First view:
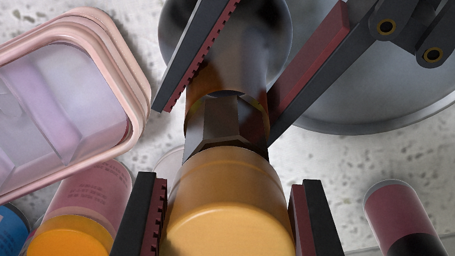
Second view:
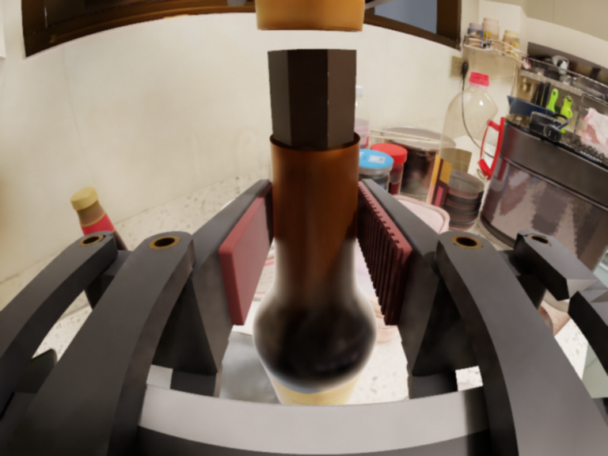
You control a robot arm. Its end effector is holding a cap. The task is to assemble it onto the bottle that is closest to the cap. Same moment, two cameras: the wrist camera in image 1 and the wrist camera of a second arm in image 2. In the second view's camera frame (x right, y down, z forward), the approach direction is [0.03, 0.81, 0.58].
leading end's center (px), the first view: (226, 195)
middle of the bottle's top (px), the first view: (227, 175)
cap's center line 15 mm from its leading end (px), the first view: (226, 224)
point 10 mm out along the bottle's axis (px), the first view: (227, 194)
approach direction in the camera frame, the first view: [-0.01, -0.47, 0.88]
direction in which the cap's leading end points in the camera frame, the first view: [0.00, -0.40, 0.92]
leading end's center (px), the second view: (309, 29)
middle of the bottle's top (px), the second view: (313, 49)
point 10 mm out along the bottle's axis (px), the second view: (312, 19)
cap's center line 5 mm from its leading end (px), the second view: (309, 14)
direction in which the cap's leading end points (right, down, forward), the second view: [-0.01, 0.77, 0.64]
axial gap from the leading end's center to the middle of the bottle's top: 7 mm
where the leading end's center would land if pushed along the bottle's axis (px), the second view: (310, 49)
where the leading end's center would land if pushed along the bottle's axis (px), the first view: (226, 182)
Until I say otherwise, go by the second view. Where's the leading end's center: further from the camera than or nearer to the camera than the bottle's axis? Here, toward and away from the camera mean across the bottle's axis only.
further
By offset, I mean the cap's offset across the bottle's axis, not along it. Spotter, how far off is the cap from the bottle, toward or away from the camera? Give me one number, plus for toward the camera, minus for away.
-2 mm
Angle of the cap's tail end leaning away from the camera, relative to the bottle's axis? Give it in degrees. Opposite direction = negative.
-4
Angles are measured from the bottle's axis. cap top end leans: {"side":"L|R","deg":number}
{"side":"R","deg":2}
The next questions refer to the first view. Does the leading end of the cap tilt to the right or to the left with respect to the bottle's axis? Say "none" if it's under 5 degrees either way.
none
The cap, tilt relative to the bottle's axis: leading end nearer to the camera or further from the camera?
further
